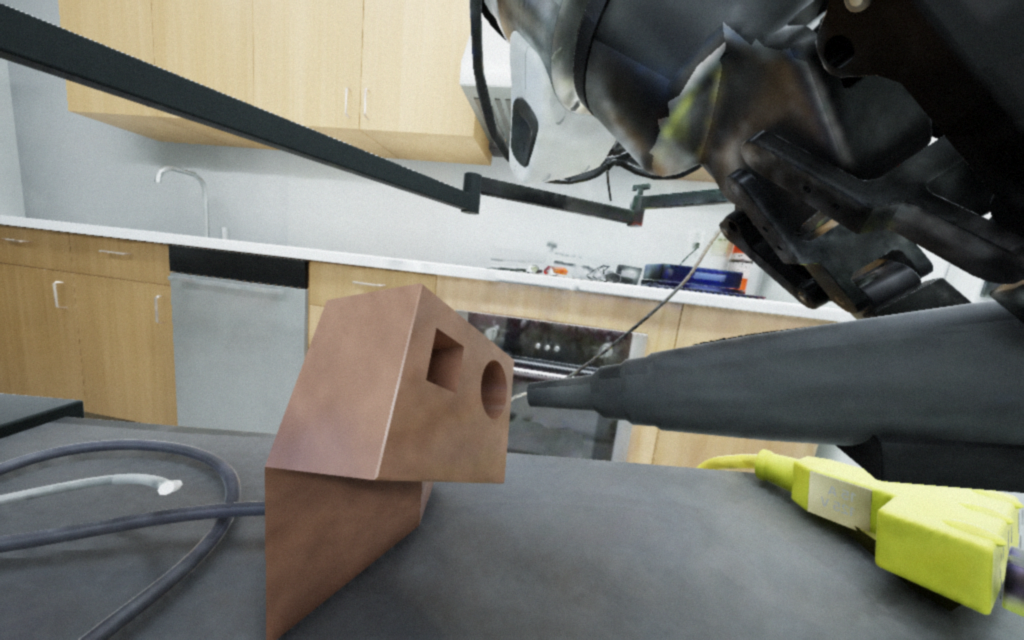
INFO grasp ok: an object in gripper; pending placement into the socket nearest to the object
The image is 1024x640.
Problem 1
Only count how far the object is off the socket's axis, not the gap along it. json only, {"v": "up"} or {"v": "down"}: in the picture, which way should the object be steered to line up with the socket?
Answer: {"v": "up"}
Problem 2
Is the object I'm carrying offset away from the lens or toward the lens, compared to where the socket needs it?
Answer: It's offset away from the lens.
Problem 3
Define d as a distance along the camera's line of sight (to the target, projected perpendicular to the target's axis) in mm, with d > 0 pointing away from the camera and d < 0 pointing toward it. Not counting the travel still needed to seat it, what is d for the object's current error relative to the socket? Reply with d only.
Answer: 2
